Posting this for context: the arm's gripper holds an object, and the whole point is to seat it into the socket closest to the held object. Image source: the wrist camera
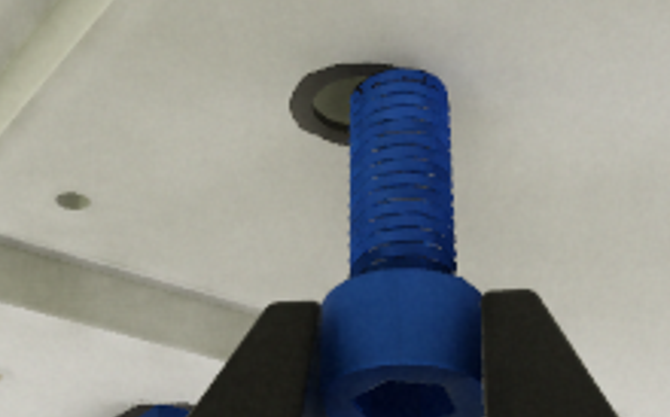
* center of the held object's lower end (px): (399, 98)
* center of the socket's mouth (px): (363, 106)
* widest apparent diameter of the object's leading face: 100 px
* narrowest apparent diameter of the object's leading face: 61 px
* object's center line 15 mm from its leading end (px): (402, 250)
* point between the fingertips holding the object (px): (417, 320)
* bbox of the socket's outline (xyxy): [312, 76, 415, 134]
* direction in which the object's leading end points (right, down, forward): [0.04, -0.84, 0.54]
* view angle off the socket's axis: 56°
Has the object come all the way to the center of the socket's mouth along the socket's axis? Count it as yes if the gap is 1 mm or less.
yes
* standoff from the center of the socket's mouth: 0.7 mm
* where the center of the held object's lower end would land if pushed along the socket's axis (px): (398, 92)
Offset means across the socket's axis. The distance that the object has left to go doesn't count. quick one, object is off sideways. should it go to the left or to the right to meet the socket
to the left
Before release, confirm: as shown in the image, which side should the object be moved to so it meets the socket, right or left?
Left
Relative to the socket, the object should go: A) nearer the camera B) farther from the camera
B
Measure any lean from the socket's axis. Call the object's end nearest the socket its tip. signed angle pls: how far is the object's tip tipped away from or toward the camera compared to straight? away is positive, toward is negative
+4°
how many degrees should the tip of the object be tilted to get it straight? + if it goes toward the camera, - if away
+4°
